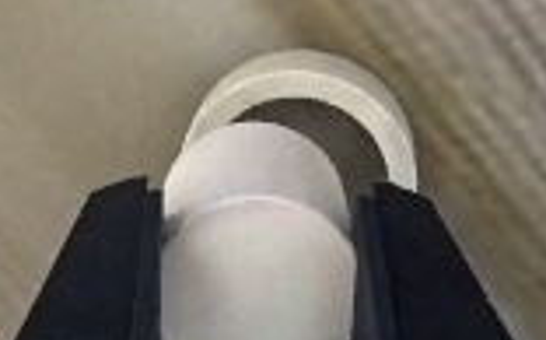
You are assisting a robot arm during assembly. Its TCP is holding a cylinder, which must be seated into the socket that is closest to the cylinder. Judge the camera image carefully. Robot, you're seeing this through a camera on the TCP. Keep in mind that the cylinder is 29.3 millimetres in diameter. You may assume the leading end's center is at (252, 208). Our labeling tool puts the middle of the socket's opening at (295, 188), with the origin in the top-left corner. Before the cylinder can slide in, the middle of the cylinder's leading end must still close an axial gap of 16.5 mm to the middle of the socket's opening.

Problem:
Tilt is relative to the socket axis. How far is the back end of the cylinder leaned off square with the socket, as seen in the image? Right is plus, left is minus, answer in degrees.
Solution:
7°
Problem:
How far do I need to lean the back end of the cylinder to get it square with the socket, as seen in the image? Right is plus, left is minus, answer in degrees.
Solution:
-7°
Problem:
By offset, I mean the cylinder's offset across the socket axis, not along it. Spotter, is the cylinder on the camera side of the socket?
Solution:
Yes
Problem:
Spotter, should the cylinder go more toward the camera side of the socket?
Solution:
No
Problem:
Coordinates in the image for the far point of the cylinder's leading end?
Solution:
(235, 289)
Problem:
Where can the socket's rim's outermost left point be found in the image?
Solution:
(202, 168)
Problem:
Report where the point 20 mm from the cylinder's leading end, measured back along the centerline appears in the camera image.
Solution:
(255, 262)
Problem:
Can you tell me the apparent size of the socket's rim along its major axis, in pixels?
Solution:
188 px
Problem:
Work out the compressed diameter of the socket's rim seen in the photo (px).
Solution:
175 px
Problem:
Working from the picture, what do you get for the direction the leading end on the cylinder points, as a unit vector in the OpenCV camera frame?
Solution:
[0.01, -0.41, 0.91]
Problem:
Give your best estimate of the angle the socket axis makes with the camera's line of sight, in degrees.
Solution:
21°
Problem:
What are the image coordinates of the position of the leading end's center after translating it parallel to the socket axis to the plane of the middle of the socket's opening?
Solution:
(261, 172)
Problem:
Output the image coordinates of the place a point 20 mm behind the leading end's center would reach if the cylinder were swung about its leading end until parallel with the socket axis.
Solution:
(238, 261)
